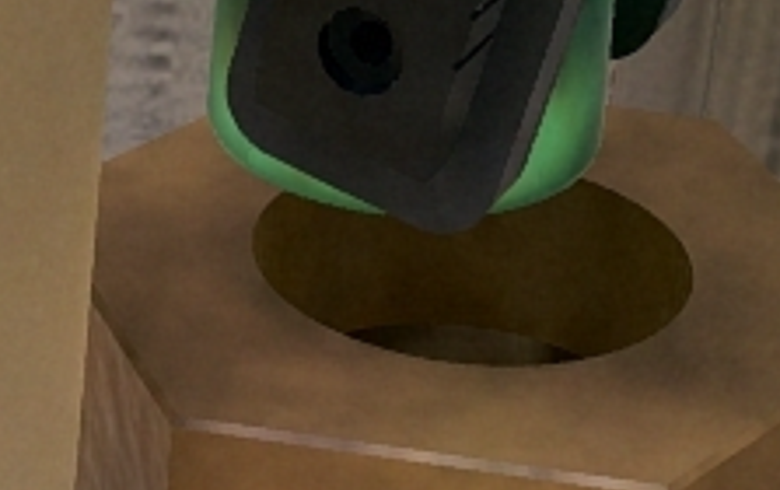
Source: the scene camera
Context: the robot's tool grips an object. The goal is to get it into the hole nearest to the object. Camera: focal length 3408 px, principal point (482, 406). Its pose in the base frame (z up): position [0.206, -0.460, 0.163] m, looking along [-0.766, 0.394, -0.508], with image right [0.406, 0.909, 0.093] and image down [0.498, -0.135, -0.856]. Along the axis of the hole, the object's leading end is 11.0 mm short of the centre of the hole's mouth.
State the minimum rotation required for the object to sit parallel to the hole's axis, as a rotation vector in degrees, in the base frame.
[0, 1, 0]
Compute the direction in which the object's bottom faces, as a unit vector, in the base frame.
[0.01, 0.00, -1.00]
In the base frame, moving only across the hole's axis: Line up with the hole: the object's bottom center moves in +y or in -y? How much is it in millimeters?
+y, 6.3 mm
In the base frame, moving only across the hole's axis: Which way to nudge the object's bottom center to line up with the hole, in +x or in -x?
+x
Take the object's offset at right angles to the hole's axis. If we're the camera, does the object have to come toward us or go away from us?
away from us
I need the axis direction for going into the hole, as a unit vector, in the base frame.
[0.00, 0.00, -1.00]
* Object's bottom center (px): (404, 131)
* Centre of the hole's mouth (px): (473, 254)
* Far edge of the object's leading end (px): (413, 51)
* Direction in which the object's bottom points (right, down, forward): [-0.09, 0.86, 0.50]
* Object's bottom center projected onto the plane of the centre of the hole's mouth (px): (393, 252)
